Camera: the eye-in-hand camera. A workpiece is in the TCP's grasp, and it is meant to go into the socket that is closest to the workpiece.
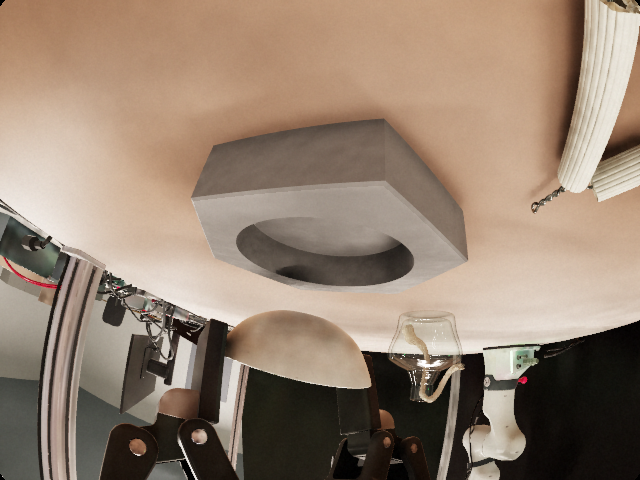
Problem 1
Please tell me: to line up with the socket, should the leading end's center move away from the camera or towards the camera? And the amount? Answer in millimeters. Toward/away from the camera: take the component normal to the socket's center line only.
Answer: towards, 27.6 mm
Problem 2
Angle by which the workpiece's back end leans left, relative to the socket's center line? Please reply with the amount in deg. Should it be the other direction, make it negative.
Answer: +5
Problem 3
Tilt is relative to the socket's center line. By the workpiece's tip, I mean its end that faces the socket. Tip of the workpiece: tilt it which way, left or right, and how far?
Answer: 5° to the left
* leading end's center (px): (305, 315)
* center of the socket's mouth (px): (323, 261)
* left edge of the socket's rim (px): (237, 248)
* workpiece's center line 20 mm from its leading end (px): (295, 359)
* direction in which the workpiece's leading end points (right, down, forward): [0.21, -0.90, 0.39]
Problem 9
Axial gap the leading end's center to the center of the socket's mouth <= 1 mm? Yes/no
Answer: no
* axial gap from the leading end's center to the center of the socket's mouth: 16.1 mm
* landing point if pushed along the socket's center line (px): (310, 280)
